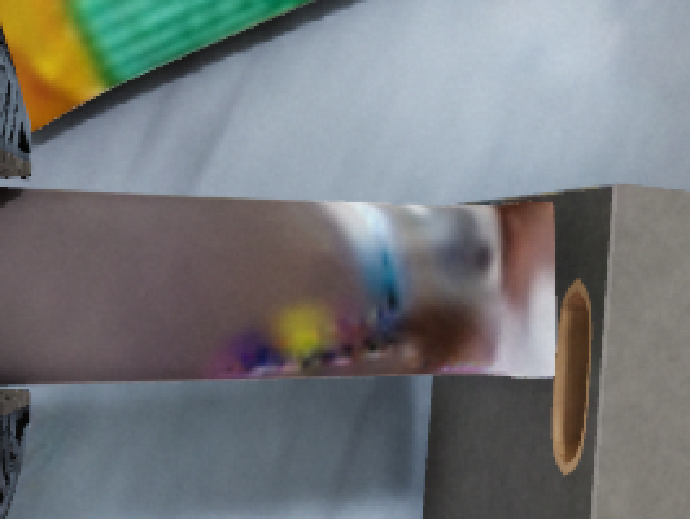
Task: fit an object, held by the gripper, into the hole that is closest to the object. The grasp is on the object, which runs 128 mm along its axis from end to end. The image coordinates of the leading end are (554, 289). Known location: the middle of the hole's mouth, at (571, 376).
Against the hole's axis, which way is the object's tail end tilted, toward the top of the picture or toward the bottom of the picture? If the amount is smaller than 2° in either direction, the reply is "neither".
down
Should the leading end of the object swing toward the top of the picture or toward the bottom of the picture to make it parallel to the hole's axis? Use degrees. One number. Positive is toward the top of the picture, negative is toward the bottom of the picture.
-4
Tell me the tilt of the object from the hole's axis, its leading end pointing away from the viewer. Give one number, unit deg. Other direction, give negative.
12
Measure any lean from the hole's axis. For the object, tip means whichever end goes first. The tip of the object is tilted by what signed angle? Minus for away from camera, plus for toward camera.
-12°
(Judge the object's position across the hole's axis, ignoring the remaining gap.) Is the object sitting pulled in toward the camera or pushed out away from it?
Pulled in toward the camera, 7.3 mm.
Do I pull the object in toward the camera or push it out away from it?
Push it out away from the camera, 7.3 mm.
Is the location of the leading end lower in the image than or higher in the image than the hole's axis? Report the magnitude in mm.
higher, 11.0 mm
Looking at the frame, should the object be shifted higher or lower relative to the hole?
Lower
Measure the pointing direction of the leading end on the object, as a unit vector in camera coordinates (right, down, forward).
[0.77, 0.01, 0.64]
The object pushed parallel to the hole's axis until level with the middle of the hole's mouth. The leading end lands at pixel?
(601, 294)
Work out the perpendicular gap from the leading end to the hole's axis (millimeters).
13.2 mm
